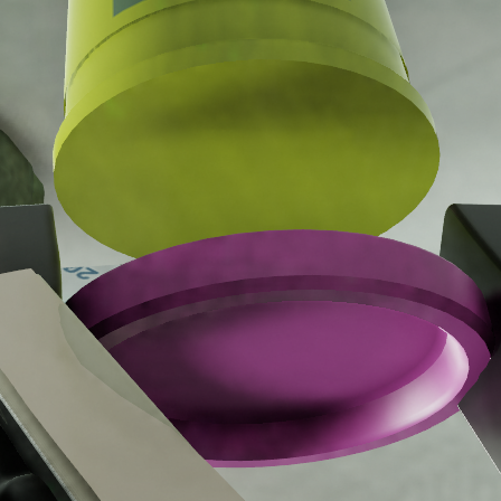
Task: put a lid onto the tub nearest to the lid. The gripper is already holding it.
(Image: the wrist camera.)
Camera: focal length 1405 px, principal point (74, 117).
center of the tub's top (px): (245, 177)
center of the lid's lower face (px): (263, 337)
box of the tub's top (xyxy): [53, 60, 440, 271]
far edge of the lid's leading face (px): (270, 420)
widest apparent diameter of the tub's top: 387 px
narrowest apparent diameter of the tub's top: 209 px
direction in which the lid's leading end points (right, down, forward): [-0.03, -0.82, 0.56]
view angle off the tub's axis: 57.2°
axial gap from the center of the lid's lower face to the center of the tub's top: 20.4 mm
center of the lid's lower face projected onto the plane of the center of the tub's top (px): (249, 187)
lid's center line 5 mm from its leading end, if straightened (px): (266, 377)
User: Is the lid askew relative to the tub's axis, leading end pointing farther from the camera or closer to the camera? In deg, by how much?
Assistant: closer, 1.3°
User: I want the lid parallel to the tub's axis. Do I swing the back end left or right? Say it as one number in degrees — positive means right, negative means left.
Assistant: -1.3
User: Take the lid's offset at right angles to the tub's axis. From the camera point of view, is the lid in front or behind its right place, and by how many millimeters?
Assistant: Behind, 2.2 mm
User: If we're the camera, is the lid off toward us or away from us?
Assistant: away from us
